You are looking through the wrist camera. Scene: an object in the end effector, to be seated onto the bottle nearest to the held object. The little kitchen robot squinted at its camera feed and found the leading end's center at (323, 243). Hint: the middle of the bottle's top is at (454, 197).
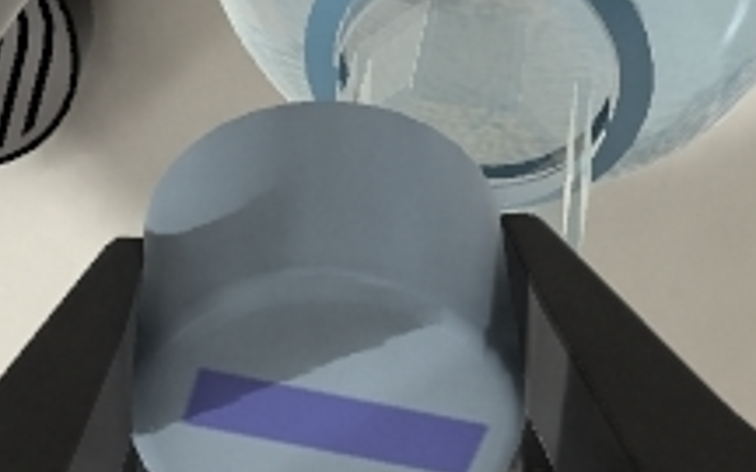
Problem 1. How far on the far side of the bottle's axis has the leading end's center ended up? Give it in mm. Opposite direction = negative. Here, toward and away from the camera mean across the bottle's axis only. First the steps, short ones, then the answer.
Leading end at (323, 243), bottle at (454, 197)
Gap along the axis ≈ 7.0 mm
Pushed straight on, it lands at (338, 187)
Its miss has a component of 17.6 px to the far side
Scale that way ≈ 9.55 px/mm
Offset = 17.6 / 9.55 = 1.8 mm
=> 1.8

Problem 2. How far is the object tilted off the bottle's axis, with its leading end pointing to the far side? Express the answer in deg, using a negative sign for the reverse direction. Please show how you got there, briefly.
If it were straight, the object would be seen about 42° from end-on
It's seen about 44° from end-on
Its back end leans 44 - 42 = 2° to the far side, so its leading end points to the near side
=> -2

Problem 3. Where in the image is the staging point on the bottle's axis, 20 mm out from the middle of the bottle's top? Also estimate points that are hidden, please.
(426, 382)

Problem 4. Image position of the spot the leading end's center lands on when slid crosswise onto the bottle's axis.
(445, 255)

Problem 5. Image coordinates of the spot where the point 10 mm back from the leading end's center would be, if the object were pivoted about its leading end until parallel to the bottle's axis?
(298, 335)
